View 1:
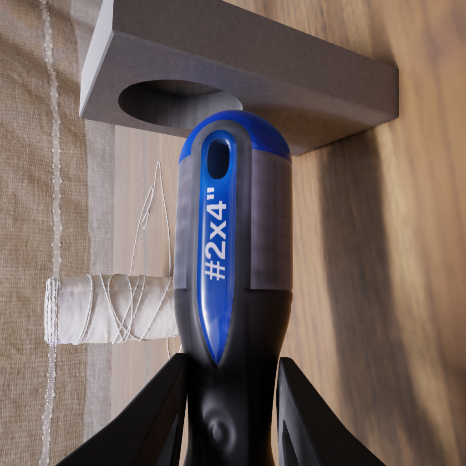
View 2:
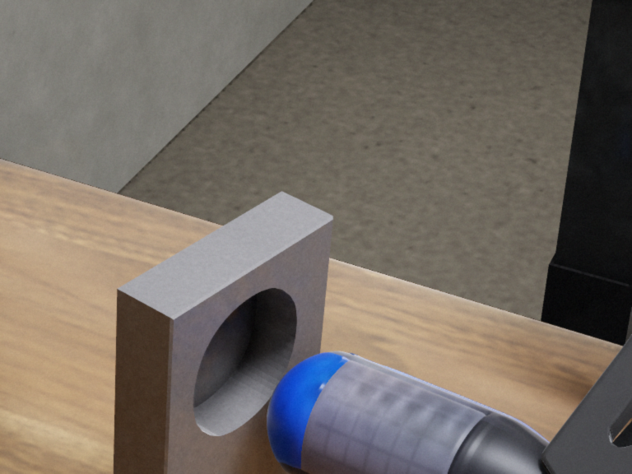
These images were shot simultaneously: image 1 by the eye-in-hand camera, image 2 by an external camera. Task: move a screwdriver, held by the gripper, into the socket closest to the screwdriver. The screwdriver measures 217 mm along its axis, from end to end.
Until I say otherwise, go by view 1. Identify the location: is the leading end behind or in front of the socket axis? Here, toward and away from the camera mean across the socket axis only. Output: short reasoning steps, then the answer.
View 1: leading end at x=235, y=118, socket at x=181, y=108
View 2: leading end at x=280, y=398, socket at x=246, y=362
Let g be the gap along the axis, d the offset away from view 1's camera, and s the offset to the right in view 1
s ≈ 17.1 mm
In view 1 it looks 1.7 mm out along the axis: 0.93 g + 0.37 d - 0.03 s = 1.7
In view 2 it looks 3.6 mm across the axis (down is positive): 0.92 d + 0.38 s = 3.6
Solving: g = 3.6 mm, d = -3.2 mm
Final answer: In front
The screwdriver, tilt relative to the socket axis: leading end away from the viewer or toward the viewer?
Away
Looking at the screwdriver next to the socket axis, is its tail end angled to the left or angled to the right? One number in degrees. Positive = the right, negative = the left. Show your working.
Leading end at x=235, y=118
50 mm back along its center line: x=232, y=282
If it were straight, that would be at x=231, y=281
The difference has a component of 0.1 px to the right
At about 3.41 px/mm, that's 0.1 / 3.41 = 0.0 mm
Its tail end leans asin(0.0 / 50) = 0° that way
Final answer: 0
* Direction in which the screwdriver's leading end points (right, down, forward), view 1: [0.02, -0.98, 0.17]
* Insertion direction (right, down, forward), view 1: [0.03, -1.00, 0.07]
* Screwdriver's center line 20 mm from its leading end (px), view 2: x=351, y=428
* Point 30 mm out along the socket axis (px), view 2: x=348, y=418
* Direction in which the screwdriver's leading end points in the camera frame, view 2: [-0.84, -0.31, 0.44]
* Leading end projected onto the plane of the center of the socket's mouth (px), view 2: x=269, y=392
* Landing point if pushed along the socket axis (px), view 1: x=236, y=107
